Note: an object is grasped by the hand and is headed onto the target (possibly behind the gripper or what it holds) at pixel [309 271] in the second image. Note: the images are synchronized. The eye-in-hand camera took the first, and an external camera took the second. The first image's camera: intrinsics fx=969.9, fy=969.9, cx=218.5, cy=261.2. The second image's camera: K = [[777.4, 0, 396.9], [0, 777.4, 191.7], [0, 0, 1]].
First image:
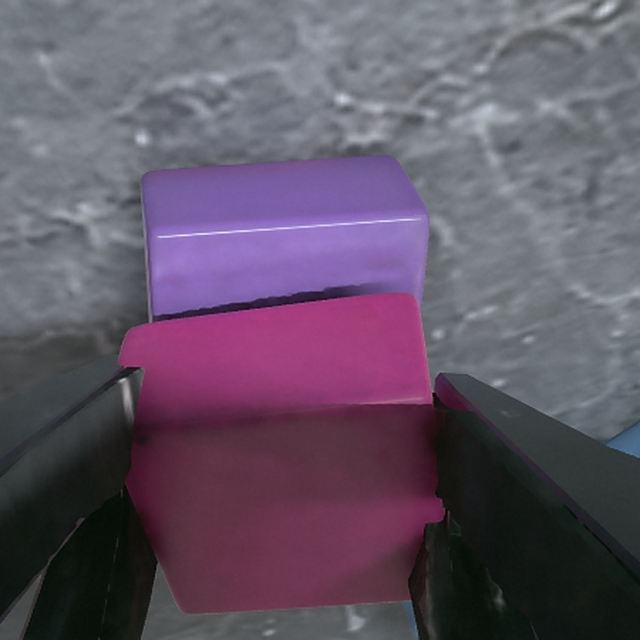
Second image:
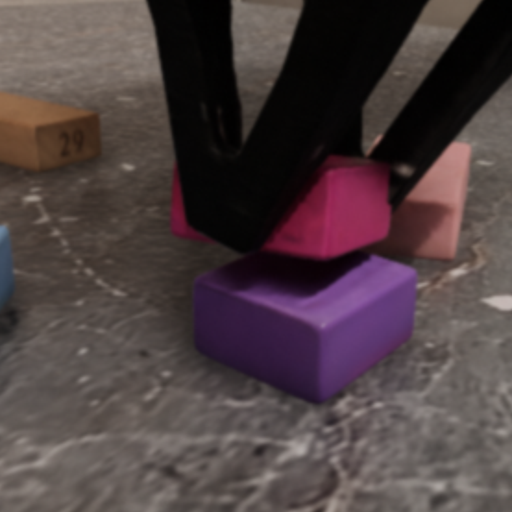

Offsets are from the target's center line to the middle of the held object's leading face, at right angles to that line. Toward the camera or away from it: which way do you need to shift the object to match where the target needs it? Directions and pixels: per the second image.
Toward
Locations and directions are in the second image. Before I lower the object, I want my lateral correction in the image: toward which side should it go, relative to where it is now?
The right.
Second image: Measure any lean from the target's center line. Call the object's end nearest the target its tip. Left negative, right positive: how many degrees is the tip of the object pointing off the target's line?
-3°
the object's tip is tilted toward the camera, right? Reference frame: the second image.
yes
